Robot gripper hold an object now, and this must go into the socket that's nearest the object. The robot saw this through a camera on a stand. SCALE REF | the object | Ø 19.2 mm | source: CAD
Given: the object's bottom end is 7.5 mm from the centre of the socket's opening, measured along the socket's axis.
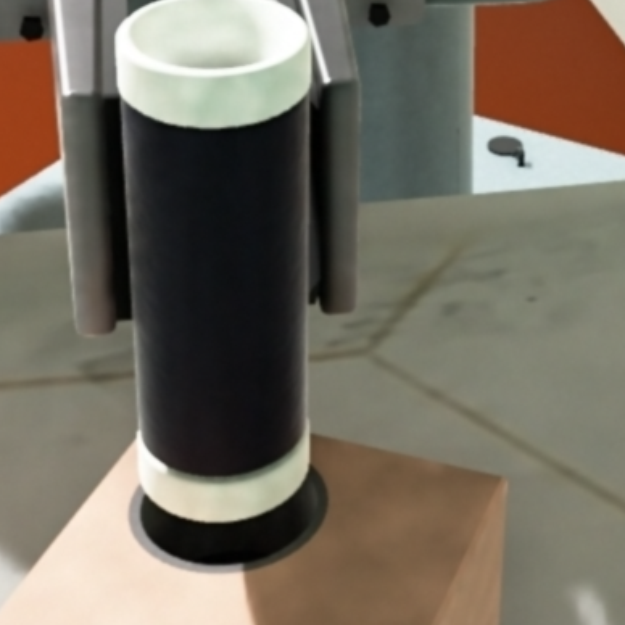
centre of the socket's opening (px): (229, 504)
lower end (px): (225, 466)
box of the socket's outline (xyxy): [139, 448, 316, 565]
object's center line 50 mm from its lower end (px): (215, 91)
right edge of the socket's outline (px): (317, 496)
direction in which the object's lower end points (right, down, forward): [-0.08, 0.88, 0.46]
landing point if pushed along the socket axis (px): (226, 516)
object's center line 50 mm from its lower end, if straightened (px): (212, 86)

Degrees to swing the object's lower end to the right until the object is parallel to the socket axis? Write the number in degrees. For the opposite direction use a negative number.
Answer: 0

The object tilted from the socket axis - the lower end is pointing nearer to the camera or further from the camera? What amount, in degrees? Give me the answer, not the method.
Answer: further, 1 degree
